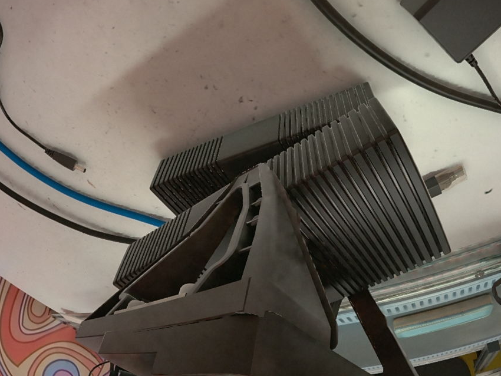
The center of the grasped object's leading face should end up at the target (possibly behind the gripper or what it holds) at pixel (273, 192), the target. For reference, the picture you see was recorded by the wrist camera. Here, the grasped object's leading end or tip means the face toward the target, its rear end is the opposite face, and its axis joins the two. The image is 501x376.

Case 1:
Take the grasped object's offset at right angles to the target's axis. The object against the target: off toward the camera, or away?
toward the camera
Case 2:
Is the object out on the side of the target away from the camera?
No
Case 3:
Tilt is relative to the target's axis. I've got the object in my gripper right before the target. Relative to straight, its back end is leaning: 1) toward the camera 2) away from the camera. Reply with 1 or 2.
1
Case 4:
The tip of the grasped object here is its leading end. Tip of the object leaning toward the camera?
No
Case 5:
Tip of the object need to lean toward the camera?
Yes
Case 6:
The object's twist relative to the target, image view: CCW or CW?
CCW
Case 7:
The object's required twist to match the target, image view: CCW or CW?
CW
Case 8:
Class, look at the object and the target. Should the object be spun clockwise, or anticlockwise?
clockwise
